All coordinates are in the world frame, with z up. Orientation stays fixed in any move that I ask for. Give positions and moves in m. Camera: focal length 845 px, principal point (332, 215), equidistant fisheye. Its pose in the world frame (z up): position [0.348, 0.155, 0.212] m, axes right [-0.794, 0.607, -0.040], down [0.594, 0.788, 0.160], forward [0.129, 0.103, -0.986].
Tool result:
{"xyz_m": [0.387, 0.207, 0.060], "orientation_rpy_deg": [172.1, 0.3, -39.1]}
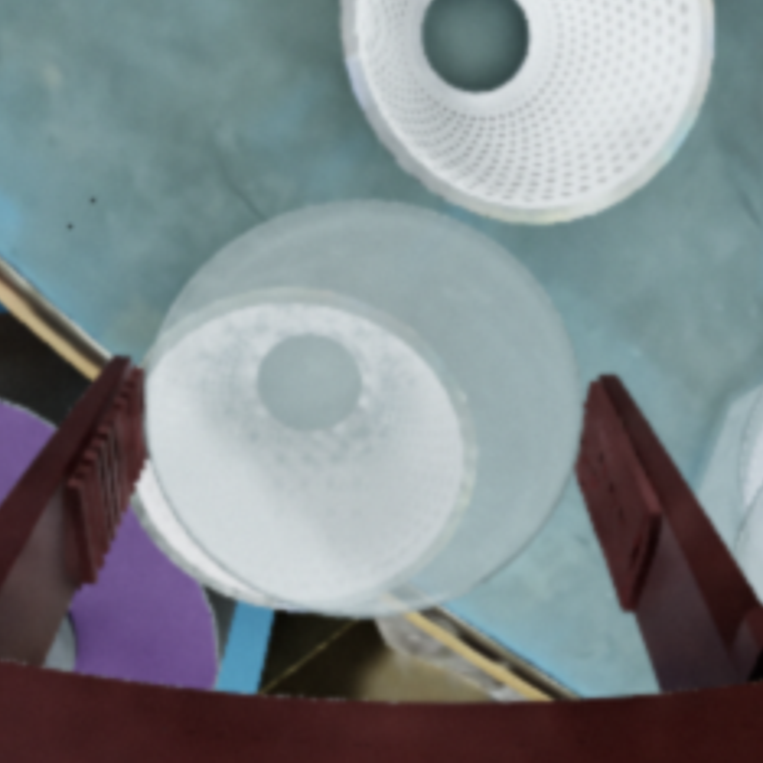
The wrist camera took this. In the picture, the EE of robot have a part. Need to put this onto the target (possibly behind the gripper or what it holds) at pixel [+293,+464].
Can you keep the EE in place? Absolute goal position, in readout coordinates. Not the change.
[0.387, 0.207, 0.060]

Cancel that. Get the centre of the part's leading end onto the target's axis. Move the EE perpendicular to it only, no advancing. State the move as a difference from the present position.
[0.020, 0.003, 0.000]

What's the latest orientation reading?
[172.1, 0.3, -39.1]
